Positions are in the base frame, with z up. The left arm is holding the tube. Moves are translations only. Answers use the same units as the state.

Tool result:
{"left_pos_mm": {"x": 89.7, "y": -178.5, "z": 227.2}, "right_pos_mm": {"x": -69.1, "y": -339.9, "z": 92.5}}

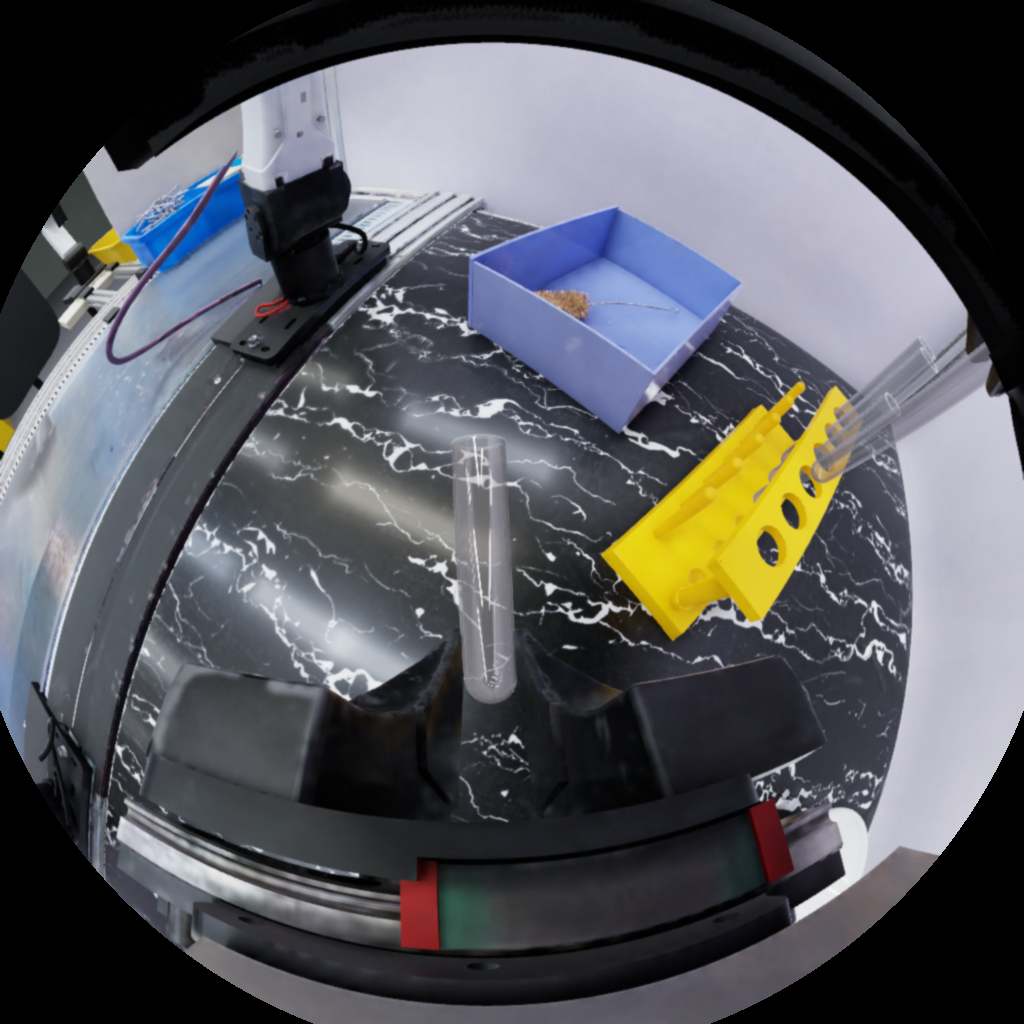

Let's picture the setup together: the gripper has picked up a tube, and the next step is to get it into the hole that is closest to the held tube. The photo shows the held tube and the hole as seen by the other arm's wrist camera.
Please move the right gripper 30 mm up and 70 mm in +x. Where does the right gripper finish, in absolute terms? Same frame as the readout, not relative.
{"x": 0.9, "y": -339.9, "z": 122.5}
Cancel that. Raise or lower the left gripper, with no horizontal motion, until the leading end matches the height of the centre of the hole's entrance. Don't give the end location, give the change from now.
{"x": 0.0, "y": 0.0, "z": -1.7}
